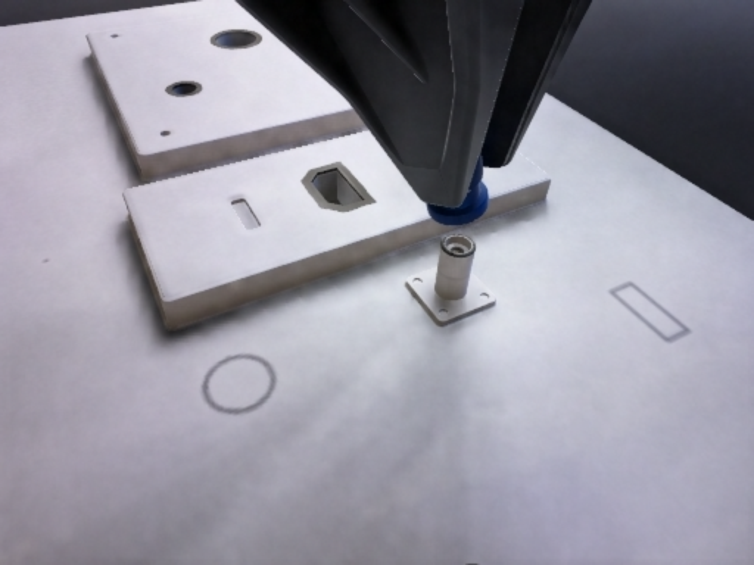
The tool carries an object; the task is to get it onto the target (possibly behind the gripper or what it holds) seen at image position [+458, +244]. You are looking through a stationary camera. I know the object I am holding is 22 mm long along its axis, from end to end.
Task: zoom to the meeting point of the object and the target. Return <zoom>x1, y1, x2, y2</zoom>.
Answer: <zoom>370, 150, 520, 300</zoom>
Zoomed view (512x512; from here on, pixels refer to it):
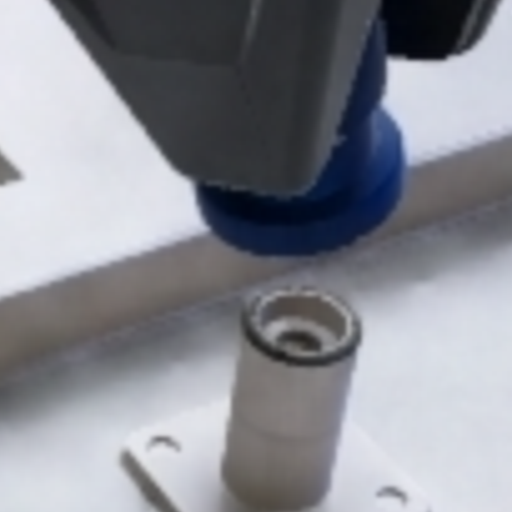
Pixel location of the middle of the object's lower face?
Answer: x=300, y=187
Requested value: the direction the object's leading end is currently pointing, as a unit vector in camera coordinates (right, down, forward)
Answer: [0.22, 0.61, 0.76]
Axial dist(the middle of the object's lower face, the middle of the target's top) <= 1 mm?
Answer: No
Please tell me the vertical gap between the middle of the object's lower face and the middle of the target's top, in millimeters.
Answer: 10 mm
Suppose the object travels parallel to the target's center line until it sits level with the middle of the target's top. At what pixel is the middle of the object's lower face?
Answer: x=281, y=304
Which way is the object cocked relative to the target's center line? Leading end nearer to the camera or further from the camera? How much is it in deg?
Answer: Further, 10 degrees
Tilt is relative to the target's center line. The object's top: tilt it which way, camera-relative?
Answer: Away from the camera.
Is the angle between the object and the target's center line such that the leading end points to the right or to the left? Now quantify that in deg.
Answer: Right, 13 degrees
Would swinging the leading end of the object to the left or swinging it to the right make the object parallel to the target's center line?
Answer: Left
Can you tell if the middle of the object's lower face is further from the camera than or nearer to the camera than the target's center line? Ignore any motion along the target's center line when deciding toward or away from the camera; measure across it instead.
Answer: Further
